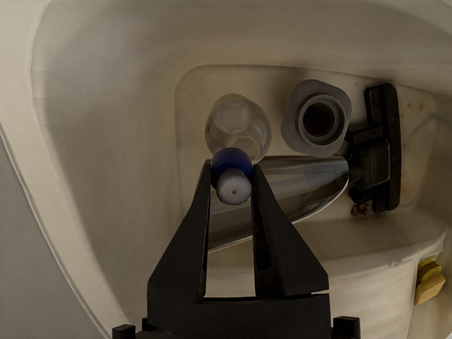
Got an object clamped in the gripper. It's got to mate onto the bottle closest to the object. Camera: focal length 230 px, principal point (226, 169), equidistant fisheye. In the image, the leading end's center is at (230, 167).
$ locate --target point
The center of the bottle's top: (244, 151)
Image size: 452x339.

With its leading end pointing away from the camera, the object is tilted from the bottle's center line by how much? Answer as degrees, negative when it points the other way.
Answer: -5
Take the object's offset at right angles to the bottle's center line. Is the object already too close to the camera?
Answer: No
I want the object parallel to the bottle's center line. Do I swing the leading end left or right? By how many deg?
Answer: 0 degrees
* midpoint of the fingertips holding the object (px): (231, 168)
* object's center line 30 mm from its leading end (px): (234, 192)
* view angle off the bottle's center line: 17 degrees
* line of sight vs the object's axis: 26 degrees
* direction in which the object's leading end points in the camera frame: [-0.04, -0.44, 0.90]
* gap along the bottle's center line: 3.3 mm
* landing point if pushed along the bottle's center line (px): (230, 165)
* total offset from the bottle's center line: 12.5 mm
